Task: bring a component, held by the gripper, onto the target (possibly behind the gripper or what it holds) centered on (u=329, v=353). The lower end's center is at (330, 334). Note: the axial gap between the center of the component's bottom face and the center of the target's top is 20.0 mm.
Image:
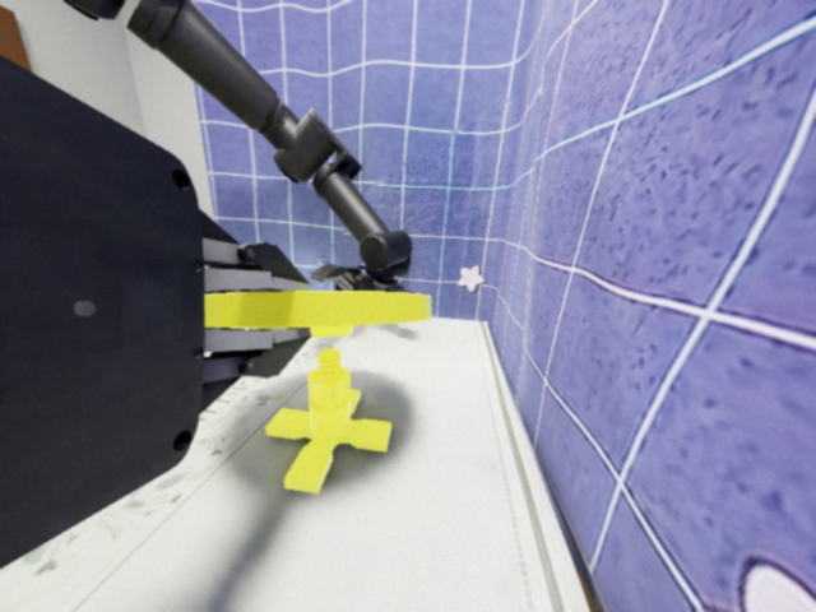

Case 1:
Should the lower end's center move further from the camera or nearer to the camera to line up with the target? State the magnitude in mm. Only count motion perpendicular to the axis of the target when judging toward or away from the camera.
Unclear from this view: somewhere between 2.0 mm nearer and 9.0 mm further. A closer look or another angle would help.
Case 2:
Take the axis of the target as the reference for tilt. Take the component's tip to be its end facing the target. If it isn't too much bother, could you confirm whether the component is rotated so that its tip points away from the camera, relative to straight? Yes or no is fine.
No
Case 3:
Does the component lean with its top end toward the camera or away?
away
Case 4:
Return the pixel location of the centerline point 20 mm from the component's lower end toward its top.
(330, 313)
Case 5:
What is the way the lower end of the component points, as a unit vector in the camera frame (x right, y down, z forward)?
[0.02, 1.00, -0.02]
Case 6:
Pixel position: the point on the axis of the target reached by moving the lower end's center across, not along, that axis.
(328, 334)
